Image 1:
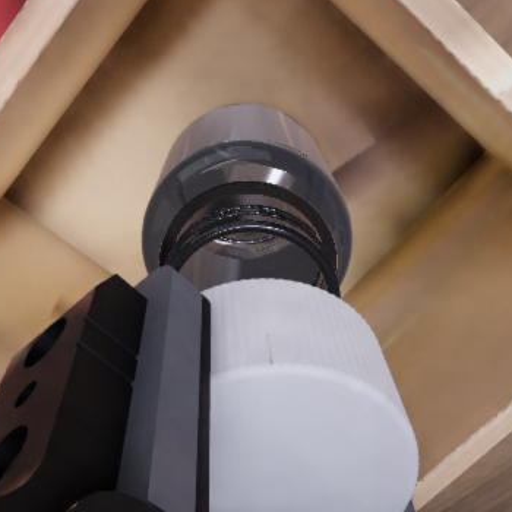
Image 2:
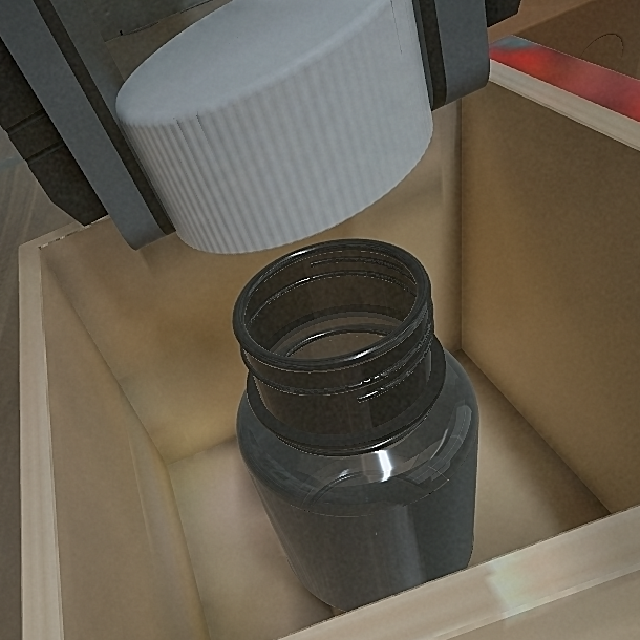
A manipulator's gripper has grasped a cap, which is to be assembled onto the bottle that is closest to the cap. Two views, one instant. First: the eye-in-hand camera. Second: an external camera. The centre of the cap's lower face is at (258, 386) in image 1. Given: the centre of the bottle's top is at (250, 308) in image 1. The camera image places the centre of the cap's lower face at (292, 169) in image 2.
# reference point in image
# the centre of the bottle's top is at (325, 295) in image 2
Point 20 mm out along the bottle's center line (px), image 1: (252, 371)
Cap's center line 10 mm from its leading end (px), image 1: (264, 436)
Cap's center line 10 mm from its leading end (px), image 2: (268, 100)
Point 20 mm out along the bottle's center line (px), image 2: (303, 186)
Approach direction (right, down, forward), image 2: [0.31, 0.65, 0.69]
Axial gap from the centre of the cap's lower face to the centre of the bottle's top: 23 mm
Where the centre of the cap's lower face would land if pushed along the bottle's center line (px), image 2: (320, 297)
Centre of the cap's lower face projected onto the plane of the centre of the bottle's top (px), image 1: (254, 311)

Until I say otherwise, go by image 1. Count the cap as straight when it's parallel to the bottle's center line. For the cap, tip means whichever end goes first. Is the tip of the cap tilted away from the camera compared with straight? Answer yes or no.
no

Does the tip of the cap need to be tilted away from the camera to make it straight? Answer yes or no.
yes

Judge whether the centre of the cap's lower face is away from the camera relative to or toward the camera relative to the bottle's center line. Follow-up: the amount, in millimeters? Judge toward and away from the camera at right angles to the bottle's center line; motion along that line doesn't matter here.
1 mm away

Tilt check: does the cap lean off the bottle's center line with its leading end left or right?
Left

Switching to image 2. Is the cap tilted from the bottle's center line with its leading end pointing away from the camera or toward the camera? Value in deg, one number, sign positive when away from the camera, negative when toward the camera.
-1

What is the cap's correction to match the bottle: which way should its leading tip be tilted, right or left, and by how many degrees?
Left, 7 degrees

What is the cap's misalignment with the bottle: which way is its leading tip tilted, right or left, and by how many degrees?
Right, 7 degrees
